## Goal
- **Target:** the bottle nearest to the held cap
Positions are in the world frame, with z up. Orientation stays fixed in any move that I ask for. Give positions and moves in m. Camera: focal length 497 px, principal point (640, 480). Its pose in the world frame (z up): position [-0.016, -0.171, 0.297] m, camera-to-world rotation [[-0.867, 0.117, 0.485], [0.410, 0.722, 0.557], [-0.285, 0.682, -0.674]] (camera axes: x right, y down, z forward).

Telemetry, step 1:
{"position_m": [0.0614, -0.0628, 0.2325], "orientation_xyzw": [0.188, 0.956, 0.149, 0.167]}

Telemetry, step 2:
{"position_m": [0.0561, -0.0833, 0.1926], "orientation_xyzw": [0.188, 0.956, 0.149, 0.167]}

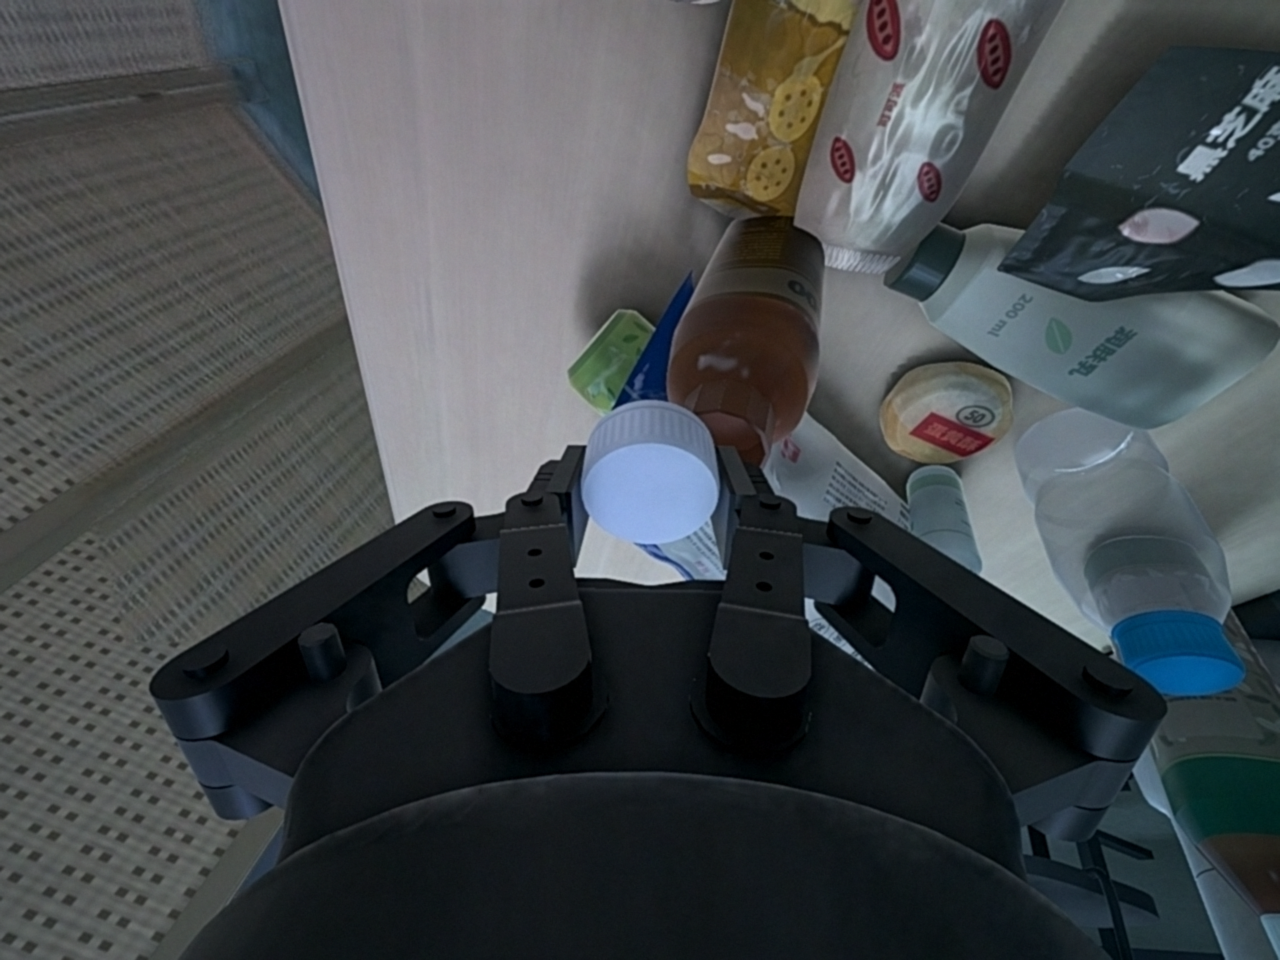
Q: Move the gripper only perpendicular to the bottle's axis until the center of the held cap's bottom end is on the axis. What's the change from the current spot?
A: [-0.0138, 0.0158, 0.0000]
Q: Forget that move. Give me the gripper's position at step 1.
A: [0.0614, -0.0628, 0.2325]
